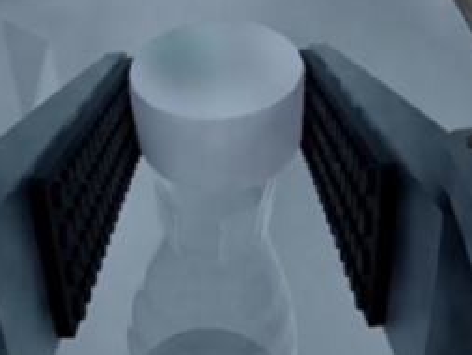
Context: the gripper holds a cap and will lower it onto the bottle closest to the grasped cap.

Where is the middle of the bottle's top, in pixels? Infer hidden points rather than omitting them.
(215, 177)

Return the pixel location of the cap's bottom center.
(220, 137)

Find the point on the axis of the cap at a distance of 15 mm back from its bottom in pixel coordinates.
(216, 78)

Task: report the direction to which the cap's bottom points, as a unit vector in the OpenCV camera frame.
[0.03, 0.64, 0.76]

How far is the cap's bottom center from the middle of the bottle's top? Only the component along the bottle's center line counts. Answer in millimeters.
16.1 mm

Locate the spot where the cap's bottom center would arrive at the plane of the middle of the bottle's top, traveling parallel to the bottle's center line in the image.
(217, 190)

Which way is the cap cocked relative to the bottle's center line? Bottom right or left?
right

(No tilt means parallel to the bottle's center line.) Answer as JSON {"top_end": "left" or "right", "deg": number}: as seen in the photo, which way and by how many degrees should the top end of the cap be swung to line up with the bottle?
{"top_end": "right", "deg": 5}

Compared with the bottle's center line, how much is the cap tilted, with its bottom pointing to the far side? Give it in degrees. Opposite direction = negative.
-2

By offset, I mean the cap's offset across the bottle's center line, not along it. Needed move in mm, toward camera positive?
-3.9 mm

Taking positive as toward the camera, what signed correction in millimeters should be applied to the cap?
-3.9 mm

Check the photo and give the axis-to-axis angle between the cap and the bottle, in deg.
5 deg
